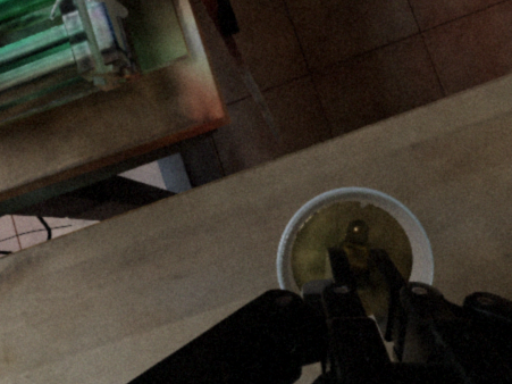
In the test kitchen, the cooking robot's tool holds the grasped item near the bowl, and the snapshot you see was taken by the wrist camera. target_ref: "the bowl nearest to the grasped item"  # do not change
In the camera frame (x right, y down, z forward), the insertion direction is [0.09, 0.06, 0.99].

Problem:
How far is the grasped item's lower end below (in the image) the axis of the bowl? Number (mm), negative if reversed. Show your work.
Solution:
Leading end at (350, 260), bowl at (355, 266)
Gap along the axis ≈ 27.7 mm
Pushed straight in, it lands at (348, 257)
Its miss has a component of 9.0 px toward the top of the picture
Scale that way ≈ 1.78 px/mm
Offset = 9.0 / 1.78 = 5.1 mm
Answer: -5.1

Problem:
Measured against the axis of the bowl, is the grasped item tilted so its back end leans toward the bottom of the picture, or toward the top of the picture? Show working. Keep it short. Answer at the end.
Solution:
Leading end at (350, 260)
20 mm back along its center line: (353, 272)
If it were straight, that would be at (352, 263)
The difference has a component of 9.5 px toward the bottom of the picture
At about 2.26 px/mm, that's 9.5 / 2.26 = 4.2 mm
Its back end leans asin(4.2 / 20) = 12° that way, so its leading end points toward the top of the picture
Answer: down
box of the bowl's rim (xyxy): [282, 193, 431, 341]
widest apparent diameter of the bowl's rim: 150 px
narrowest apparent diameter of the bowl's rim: 147 px
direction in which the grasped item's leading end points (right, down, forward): [0.08, -0.15, 0.99]
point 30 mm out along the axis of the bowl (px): (359, 271)
